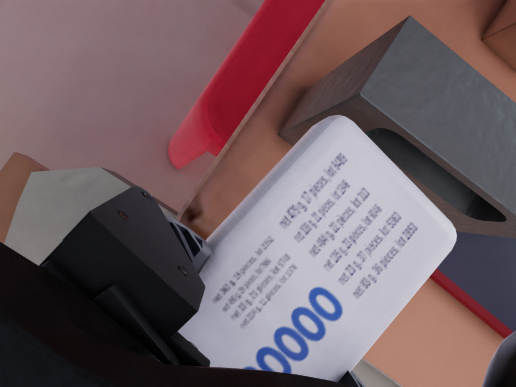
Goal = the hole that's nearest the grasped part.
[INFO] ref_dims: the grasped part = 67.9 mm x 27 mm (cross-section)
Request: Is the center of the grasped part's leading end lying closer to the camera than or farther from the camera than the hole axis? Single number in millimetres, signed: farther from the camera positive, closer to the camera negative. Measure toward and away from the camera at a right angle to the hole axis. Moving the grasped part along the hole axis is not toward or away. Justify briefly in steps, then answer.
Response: Leading end at (392, 172), hole at (432, 177)
Gap along the axis ≈ 15.1 mm
Pushed straight in, it lands at (412, 140)
Its miss has a component of 23.1 px closer to the camera
Scale that way ≈ 0.89 px/mm
Offset = 23.1 / 0.89 = 26.0 mm
Final answer: -26.0

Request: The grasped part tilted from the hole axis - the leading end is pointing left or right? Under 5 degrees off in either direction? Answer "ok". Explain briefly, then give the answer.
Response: Leading end at (392, 172)
50 mm back along its center line: (305, 271)
If it were straight, that would be at (323, 284)
The difference has a component of 21.3 px left
At about 2.79 px/mm, that's 21.3 / 2.79 = 7.6 mm
Its back end leans asin(7.6 / 50) = 9° that way, so its leading end points right
Final answer: Right

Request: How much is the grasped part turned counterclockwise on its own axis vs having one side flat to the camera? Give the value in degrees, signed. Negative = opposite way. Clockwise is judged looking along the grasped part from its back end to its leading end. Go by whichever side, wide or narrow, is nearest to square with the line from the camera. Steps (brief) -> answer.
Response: Across its leading end, its midline runs from (337, 115) to (446, 227)
Square to the camera, that would run from (331, 122) to (458, 225)
So it's rolled about 18° clockwise
Final answer: -18

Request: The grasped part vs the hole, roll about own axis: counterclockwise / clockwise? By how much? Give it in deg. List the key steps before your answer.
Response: Across its leading end, its midline runs from (337, 115) to (446, 227)
Matched to the hole, that would run from (338, 115) to (444, 227)
So it's rolled about 2° counterclockwise
Final answer: 2 degrees counterclockwise

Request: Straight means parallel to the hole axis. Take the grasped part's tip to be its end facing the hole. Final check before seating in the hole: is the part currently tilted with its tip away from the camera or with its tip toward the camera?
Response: It is tilted with its tip 4° away from the camera.

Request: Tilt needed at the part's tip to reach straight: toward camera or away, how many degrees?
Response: Toward, 4°

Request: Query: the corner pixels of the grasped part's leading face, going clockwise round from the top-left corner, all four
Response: (328, 120), (347, 110), (462, 228), (432, 226)

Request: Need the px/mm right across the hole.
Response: 2.4

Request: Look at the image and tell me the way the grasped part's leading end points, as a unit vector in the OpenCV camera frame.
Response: [0.67, -0.72, 0.14]

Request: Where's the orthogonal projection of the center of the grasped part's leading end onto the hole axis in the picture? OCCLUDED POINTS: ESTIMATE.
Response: (415, 206)
